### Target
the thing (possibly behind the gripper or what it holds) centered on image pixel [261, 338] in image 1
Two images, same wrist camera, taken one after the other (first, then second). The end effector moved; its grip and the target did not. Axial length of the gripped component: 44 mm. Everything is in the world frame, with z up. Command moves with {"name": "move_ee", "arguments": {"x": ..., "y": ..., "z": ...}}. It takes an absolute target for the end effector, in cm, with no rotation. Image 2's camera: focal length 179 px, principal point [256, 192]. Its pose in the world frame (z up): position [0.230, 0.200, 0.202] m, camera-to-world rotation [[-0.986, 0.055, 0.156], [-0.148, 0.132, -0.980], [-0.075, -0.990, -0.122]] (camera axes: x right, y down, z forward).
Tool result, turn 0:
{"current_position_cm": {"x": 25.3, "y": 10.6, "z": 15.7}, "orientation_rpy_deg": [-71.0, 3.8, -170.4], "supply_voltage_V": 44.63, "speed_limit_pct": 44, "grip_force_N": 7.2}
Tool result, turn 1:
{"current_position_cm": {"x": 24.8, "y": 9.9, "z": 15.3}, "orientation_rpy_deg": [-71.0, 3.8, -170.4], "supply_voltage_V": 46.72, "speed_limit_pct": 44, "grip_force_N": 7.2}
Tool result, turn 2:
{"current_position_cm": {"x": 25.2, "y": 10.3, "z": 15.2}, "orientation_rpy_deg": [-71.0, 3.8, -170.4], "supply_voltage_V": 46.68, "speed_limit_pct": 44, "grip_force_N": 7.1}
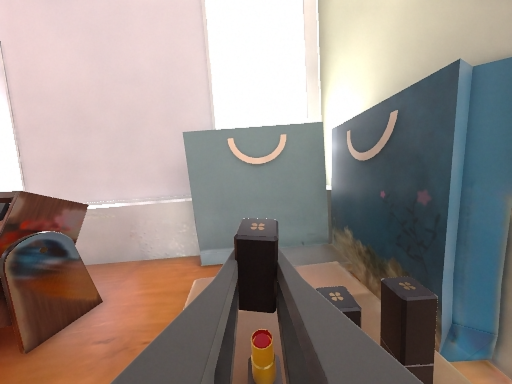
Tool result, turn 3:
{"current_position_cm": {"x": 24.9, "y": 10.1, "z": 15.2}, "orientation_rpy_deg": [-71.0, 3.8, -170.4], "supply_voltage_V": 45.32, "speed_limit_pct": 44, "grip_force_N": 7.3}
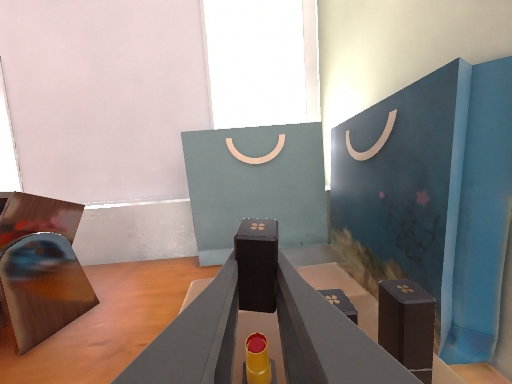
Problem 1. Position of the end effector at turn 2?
{"x": 25.2, "y": 10.3, "z": 15.2}
